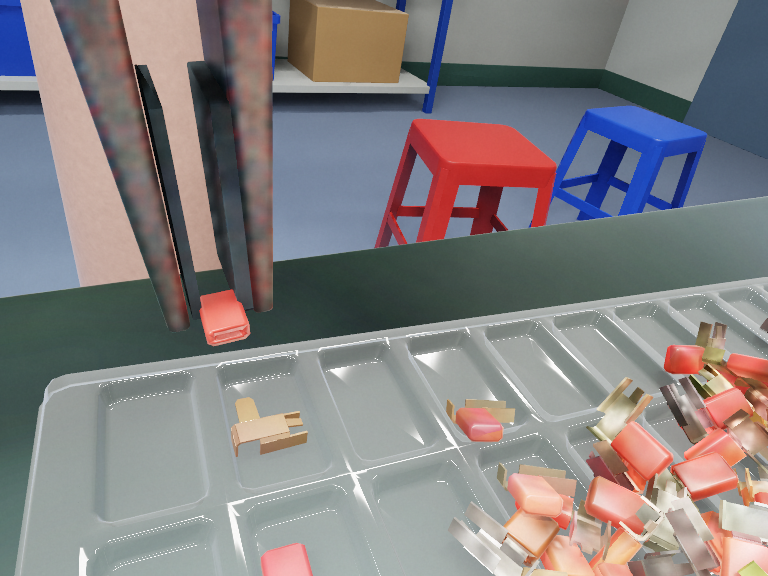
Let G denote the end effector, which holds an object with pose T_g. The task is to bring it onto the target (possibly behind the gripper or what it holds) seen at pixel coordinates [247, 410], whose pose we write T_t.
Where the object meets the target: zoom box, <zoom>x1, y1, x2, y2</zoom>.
<zoom>120, 290, 340, 510</zoom>
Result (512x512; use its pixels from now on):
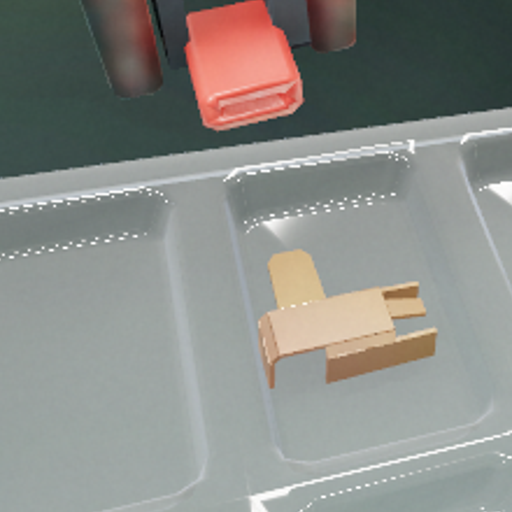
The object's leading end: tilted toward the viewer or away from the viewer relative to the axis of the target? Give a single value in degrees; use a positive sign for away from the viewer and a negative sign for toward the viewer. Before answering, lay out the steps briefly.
If it were straight, the object would be seen about 51° from end-on
It's seen about 48° from end-on
Its upper end leans 51 - 48 = 3° toward the viewer, so its leading end points away from the viewer
Final answer: 3
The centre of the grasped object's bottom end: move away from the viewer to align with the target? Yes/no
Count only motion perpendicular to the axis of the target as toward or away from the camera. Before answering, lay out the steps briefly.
Leading end at (243, 80), target at (295, 279)
Gap along the axis ≈ 26.1 mm
Pushed straight on, it lands at (249, 290)
Its miss has a component of 7.0 px toward the viewer
Scale that way ≈ 7.8 px/mm
Offset = 7.0 / 7.8 = 0.9 mm
Final answer: Yes
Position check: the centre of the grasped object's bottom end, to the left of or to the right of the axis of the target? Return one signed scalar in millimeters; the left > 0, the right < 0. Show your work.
Leading end at (243, 80), target at (295, 279)
Gap along the axis ≈ 26.1 mm
Pushed straight on, it lands at (249, 290)
Its miss has a component of 46.9 px to the left
Scale that way ≈ 10.67 px/mm
Offset = 46.9 / 10.67 = 4.4 mm
Final answer: 4.4
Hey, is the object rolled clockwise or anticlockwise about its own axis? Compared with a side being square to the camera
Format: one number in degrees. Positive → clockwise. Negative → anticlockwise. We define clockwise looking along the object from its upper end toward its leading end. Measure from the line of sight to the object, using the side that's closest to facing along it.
-5
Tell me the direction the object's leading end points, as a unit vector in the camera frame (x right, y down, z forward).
[-0.06, 0.78, 0.62]
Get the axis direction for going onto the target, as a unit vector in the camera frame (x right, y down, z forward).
[-0.14, 0.82, 0.56]
